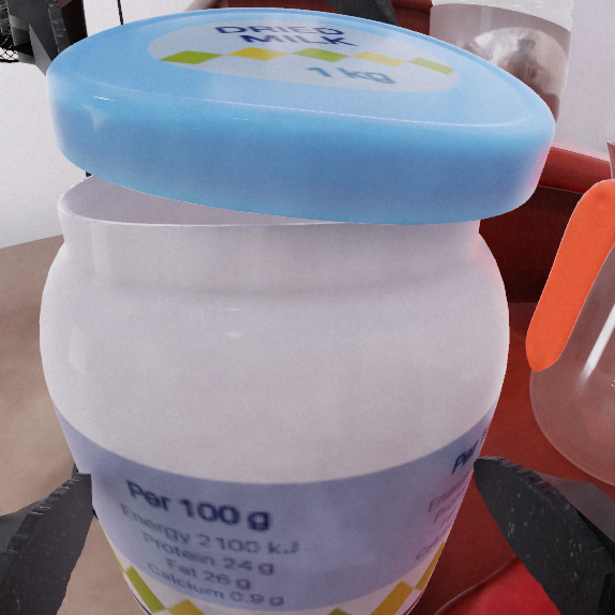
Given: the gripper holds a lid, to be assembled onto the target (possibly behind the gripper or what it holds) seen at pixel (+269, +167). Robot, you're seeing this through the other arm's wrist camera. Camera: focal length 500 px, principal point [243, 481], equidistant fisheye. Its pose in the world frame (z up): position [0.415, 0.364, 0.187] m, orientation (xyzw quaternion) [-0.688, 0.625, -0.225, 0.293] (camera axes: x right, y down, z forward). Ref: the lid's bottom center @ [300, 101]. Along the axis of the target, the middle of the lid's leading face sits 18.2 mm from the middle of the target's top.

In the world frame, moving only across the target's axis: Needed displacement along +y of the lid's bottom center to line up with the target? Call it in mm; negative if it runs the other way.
8.7
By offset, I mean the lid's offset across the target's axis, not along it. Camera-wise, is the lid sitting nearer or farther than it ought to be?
nearer
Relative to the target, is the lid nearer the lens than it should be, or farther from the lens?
Nearer
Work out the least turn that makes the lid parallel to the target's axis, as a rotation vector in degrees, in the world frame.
[-6, 15, 0]
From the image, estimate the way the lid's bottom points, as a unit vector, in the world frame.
[0.26, 0.11, -0.96]
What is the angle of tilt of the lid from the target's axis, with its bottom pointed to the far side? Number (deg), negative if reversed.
16
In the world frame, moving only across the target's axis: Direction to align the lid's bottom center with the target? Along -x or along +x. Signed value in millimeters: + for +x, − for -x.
2.6
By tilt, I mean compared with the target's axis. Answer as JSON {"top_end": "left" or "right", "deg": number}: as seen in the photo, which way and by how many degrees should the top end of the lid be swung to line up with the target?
{"top_end": "left", "deg": 5}
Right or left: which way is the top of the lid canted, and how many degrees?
Right, 5 degrees
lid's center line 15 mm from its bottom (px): [305, 47]
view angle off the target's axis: 79°
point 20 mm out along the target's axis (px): [265, 95]
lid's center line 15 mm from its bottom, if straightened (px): [298, 46]
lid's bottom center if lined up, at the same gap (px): [266, 101]
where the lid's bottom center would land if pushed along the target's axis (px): [302, 168]
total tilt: 16°
